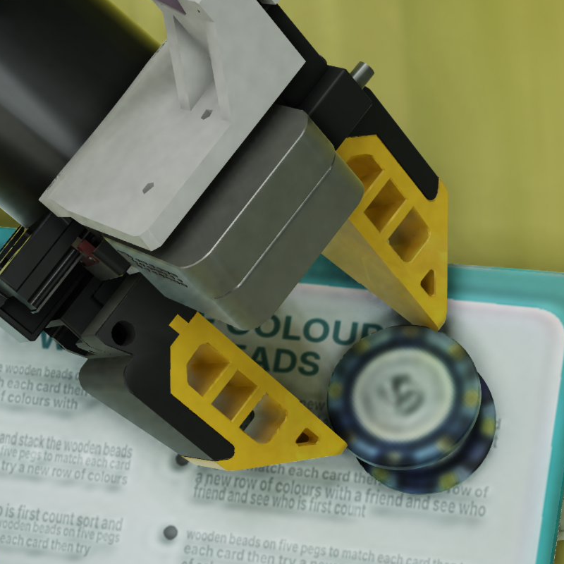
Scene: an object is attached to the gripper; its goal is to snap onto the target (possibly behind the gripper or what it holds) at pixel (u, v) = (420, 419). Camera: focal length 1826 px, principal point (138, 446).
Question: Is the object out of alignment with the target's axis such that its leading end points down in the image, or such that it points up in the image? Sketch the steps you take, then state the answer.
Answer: Leading end at (404, 398)
10 mm back along its center line: (398, 384)
If it were straight, that would be at (403, 391)
The difference has a component of 7.8 px up in the image
At about 3.83 px/mm, that's 7.8 / 3.83 = 2.0 mm
Its top leans asin(2.0 / 10) = 12° that way, so its leading end points down in the image
Final answer: down
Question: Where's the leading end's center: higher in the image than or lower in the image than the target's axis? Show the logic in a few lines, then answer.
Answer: Leading end at (404, 398), target at (420, 419)
Gap along the axis ≈ 14.6 mm
Pushed straight on, it lands at (405, 408)
Its miss has a component of 10.9 px up in the image
Scale that way ≈ 3.66 px/mm
Offset = 10.9 / 3.66 = 3.0 mm
Final answer: higher
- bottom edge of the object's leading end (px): (403, 470)
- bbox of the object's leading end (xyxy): [328, 329, 481, 470]
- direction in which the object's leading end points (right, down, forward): [0.28, 0.35, 0.89]
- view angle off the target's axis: 10°
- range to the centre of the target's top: 49.7 cm
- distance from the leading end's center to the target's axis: 5.0 mm
